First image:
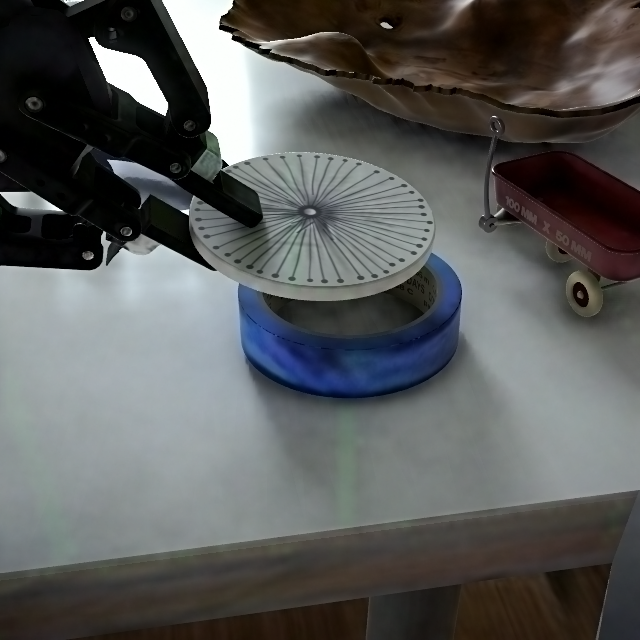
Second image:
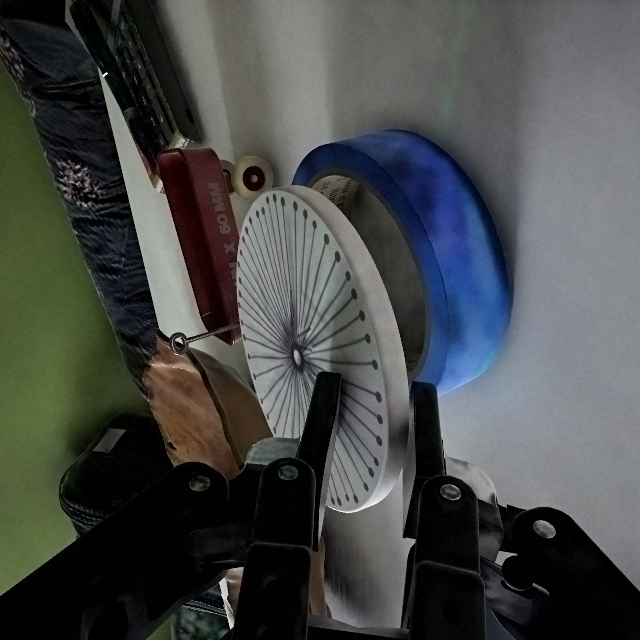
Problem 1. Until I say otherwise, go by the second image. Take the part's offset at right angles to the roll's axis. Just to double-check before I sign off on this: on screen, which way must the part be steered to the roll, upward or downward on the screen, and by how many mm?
Upward, 15.8 mm
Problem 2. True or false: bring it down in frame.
False
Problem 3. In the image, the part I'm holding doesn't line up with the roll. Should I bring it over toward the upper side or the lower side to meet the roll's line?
upper
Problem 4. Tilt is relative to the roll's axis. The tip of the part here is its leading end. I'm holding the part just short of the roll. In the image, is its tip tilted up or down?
Down
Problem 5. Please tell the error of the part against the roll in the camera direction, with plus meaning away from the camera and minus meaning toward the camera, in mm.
-6.5 mm
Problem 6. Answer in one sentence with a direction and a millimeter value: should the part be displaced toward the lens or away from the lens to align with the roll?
It should be displaced 6.5 mm away from the lens.
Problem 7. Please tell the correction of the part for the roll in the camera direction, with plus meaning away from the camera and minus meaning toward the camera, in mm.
+6.5 mm
